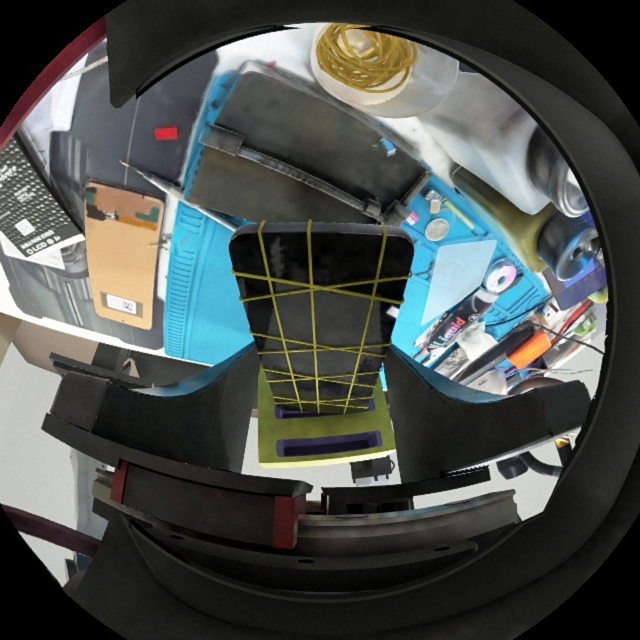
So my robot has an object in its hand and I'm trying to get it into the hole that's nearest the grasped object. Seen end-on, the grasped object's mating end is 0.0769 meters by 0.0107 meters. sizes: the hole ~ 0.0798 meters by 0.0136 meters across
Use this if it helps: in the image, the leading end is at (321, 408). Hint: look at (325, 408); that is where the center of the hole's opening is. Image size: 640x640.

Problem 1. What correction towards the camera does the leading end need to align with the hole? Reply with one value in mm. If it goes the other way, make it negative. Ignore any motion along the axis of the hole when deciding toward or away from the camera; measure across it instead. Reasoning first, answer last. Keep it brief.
Leading end at (321, 408), hole at (325, 408)
Gap along the axis ≈ 2.7 mm
Pushed straight in, it lands at (321, 409)
Its miss has a component of 2.8 px closer to the camera
Scale that way ≈ 1.06 px/mm
Offset = 2.8 / 1.06 = 2.6 mm
=> -2.6
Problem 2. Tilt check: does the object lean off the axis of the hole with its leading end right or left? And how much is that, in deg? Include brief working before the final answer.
Leading end at (321, 408)
50 mm back along its center line: (321, 380)
If it were straight, that would be at (327, 384)
The difference has a component of 6.3 px left
At about 1.45 px/mm, that's 6.3 / 1.45 = 4.3 mm
Its back end leans asin(4.3 / 50) = 5° that way, so its leading end points right
=> right, 5 deg
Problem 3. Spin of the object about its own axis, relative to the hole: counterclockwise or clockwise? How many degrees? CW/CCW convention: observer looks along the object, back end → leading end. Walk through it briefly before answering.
Across its leading end, its midline runs from (285, 407) to (358, 409)
Matched to the hole, that would run from (285, 411) to (357, 404)
So it's rolled about 9° clockwise
=> clockwise, 9 deg
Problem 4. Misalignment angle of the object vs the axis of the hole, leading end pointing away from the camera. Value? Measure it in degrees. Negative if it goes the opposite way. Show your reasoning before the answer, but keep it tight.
If it were straight, the object would be seen about 20° from end-on
It's seen about 23° from end-on
Its back end leans 23 - 20 = 3° farther from the camera, so its leading end points closer to the camera
=> -3
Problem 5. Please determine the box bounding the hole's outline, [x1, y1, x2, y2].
[279, 396, 371, 418]
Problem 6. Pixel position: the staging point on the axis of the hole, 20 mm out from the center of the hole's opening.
(328, 399)
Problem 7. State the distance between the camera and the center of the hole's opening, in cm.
22.8 cm
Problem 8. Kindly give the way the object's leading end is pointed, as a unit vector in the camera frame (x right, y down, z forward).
[0.01, 0.68, 0.73]
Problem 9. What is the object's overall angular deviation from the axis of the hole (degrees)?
5 deg
